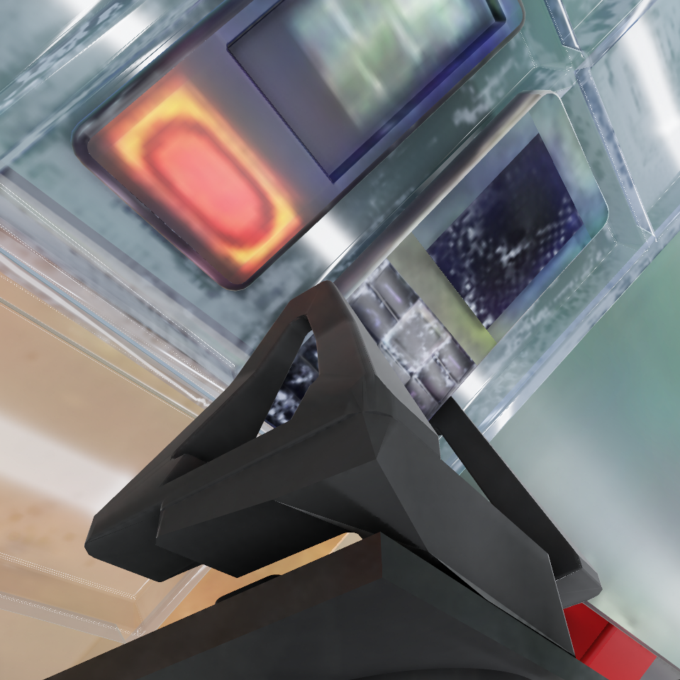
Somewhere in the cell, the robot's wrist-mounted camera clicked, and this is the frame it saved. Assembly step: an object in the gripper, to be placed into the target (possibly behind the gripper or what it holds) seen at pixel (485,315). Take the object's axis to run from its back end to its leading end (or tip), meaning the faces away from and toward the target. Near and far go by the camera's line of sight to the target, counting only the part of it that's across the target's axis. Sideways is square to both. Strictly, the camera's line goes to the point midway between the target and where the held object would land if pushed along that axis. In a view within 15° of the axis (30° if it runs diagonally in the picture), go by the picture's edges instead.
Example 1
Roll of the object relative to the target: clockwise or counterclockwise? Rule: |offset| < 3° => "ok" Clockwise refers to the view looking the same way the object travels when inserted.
ok
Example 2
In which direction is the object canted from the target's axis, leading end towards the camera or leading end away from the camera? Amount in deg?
Towards, 2°
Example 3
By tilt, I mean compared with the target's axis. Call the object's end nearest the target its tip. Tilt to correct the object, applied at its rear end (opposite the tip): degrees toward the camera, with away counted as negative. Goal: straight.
2°
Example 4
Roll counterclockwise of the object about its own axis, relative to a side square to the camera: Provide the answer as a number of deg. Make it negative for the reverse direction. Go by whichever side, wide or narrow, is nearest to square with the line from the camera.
-19
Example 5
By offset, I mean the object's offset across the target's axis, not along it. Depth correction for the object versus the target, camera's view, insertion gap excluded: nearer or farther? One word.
farther
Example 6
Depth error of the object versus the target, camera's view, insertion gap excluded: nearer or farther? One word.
nearer
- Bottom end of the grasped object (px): (431,284)
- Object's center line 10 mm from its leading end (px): (448,293)
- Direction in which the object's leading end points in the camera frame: [-0.56, -0.36, 0.75]
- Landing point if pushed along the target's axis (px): (418,277)
